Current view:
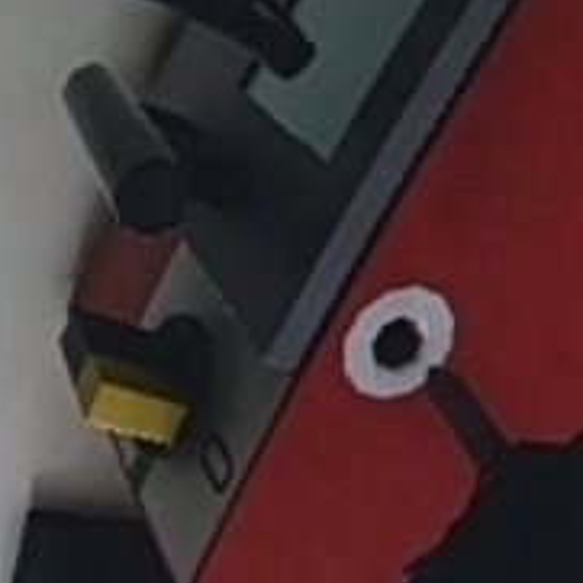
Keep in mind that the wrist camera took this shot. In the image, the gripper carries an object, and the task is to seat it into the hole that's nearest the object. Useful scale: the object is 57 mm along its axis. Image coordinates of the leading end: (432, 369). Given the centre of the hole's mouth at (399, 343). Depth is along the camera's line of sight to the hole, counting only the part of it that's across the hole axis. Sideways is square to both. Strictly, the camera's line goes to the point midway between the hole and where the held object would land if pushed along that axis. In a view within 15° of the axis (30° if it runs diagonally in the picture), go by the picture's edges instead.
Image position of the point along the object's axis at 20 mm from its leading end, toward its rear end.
(486, 448)

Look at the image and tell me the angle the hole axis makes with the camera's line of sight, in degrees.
41°

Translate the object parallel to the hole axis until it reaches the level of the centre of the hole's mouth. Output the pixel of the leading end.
(402, 339)

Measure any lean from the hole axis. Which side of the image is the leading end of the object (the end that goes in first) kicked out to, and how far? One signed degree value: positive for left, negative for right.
-7°

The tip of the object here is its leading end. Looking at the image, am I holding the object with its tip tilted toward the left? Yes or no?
No
